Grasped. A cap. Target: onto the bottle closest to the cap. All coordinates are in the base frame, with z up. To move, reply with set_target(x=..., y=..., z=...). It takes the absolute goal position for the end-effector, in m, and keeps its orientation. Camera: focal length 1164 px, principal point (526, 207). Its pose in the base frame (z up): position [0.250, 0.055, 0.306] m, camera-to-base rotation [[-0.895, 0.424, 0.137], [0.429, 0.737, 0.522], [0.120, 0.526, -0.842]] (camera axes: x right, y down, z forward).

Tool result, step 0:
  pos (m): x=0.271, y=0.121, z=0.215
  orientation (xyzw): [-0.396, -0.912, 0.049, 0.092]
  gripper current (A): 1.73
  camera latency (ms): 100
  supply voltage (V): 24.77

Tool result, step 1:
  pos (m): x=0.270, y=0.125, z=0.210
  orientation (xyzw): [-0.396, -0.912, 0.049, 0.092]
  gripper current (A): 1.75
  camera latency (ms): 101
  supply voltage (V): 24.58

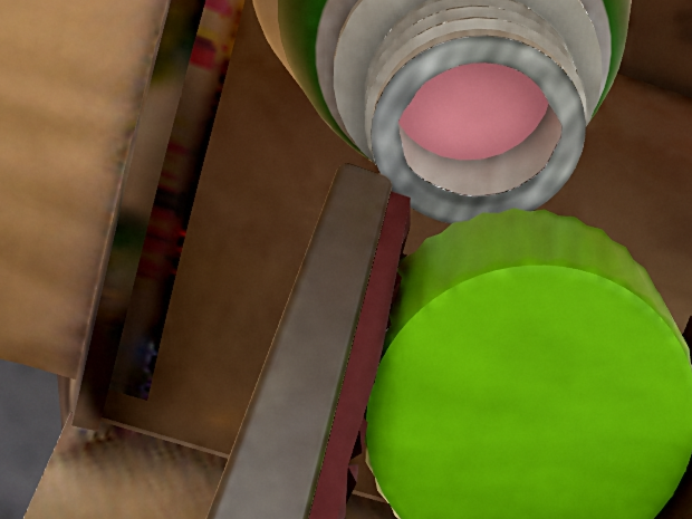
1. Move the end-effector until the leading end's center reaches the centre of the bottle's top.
set_target(x=0.267, y=0.114, z=0.182)

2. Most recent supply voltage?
24.58 V
